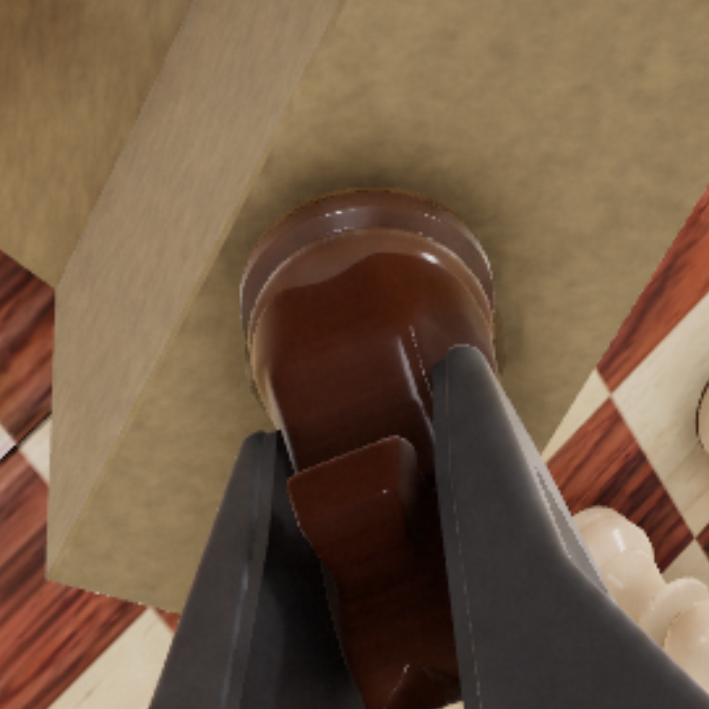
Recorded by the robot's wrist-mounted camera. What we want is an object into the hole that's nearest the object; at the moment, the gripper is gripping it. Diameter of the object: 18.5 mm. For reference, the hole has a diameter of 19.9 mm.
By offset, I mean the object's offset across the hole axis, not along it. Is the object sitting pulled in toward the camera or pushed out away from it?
Pulled in toward the camera, 9 mm.
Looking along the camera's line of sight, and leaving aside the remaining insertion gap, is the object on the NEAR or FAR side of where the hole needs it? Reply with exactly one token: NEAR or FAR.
NEAR
